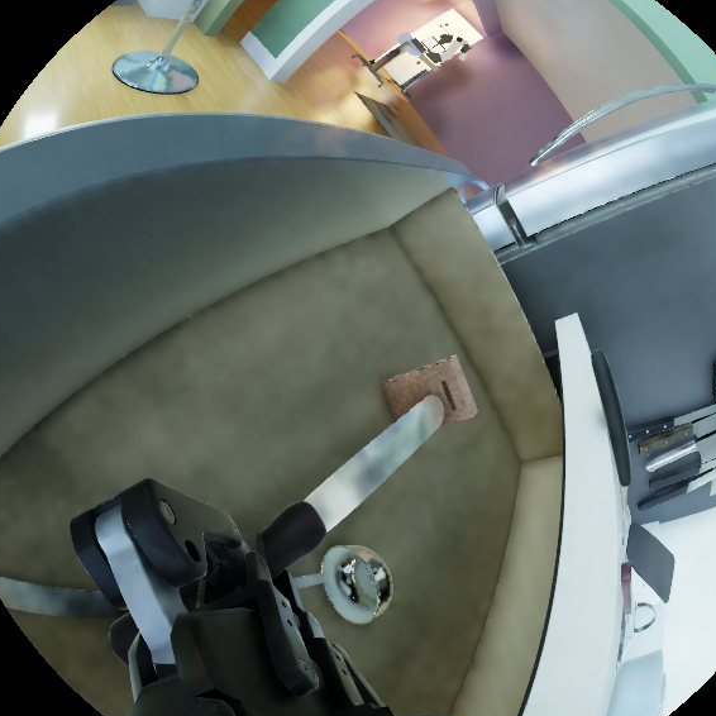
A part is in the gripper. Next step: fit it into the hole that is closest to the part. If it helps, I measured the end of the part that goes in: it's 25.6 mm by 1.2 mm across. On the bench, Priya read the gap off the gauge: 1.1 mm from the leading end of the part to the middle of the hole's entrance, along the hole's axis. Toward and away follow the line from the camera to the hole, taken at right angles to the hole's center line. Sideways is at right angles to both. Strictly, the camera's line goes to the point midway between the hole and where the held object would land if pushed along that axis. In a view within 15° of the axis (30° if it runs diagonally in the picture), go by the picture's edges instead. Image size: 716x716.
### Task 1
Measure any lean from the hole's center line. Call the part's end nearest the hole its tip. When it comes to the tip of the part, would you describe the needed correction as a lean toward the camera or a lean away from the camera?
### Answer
Away
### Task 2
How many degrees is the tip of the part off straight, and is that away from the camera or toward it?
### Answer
6°, toward the camera
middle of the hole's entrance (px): (449, 396)
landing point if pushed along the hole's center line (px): (442, 402)
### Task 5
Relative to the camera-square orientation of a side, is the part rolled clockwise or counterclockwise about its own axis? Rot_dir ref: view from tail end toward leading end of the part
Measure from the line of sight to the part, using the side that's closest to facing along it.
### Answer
clockwise
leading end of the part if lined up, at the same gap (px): (448, 396)
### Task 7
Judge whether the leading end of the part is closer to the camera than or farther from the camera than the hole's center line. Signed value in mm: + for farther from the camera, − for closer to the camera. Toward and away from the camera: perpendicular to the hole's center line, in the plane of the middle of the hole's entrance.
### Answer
9
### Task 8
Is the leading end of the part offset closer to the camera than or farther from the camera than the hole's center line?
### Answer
farther
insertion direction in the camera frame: [0.54, -0.26, 0.80]
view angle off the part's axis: 38 degrees
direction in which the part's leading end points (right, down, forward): [0.59, -0.33, 0.74]
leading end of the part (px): (441, 403)
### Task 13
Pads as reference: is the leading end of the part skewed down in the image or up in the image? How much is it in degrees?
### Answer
0 degrees
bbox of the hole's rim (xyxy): [441, 380, 457, 411]
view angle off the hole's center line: 31 degrees
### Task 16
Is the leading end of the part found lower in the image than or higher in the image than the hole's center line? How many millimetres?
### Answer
0 mm
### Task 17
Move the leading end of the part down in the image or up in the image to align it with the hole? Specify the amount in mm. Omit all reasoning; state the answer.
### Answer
0 mm
